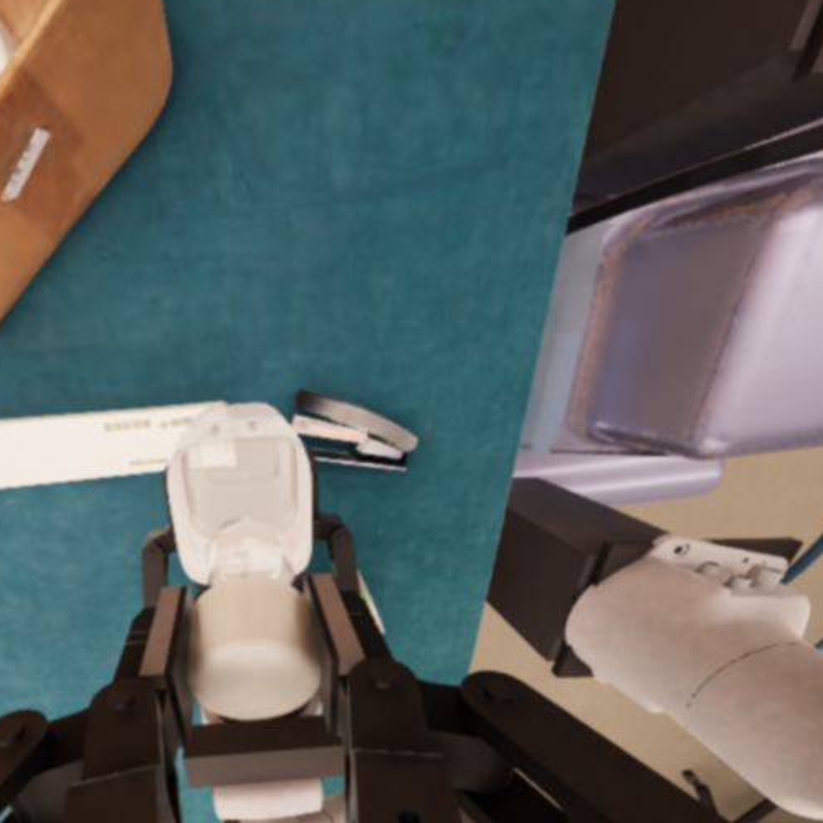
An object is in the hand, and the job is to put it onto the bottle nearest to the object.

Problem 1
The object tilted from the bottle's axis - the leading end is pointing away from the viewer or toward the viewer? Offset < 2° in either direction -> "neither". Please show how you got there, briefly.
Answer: If it were straight, the object would be seen about 31° from end-on
It's seen about 48° from end-on
Its back end leans 48 - 31 = 17° away from the viewer, so its leading end points toward the viewer
Final answer: Toward

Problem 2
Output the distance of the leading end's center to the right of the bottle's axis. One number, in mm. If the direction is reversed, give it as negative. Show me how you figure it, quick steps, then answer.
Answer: Leading end at (250, 621), bottle at (251, 579)
Gap along the axis ≈ 19.3 mm
Pushed straight on, it lands at (248, 588)
Its miss has a component of 3.3 px to the left
Scale that way ≈ 3.33 px/mm
Offset = 3.3 / 3.33 = 1.0 mm
Final answer: -1.0

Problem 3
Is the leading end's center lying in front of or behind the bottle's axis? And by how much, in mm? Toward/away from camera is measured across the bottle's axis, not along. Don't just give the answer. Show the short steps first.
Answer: Leading end at (250, 621), bottle at (251, 579)
Gap along the axis ≈ 19.3 mm
Pushed straight on, it lands at (248, 588)
Its miss has a component of 9.0 px away from the viewer
Scale that way ≈ 2.98 px/mm
Offset = 9.0 / 2.98 = 3.0 mm
Final answer: Behind, 3.0 mm

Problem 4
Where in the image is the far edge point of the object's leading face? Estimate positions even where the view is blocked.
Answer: (253, 658)

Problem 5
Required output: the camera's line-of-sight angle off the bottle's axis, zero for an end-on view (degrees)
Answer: 26°
